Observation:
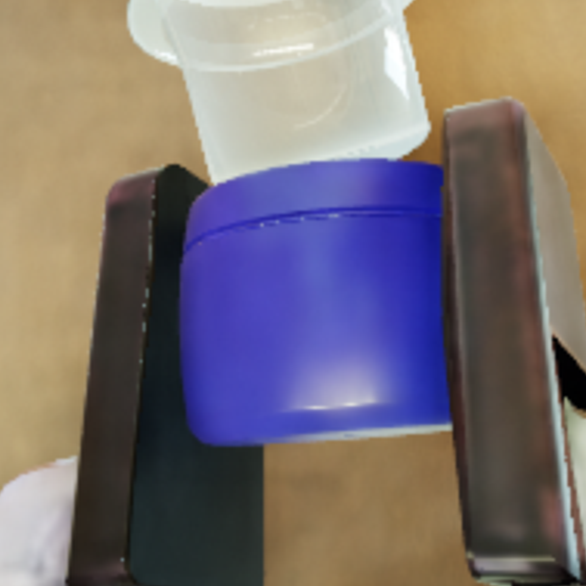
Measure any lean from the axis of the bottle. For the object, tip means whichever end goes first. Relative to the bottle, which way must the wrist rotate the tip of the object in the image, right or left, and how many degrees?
Left, 10 degrees
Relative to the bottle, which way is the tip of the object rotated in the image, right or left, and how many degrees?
Right, 10 degrees
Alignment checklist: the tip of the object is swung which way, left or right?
right
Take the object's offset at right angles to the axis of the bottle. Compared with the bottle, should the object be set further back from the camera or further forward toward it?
Further back
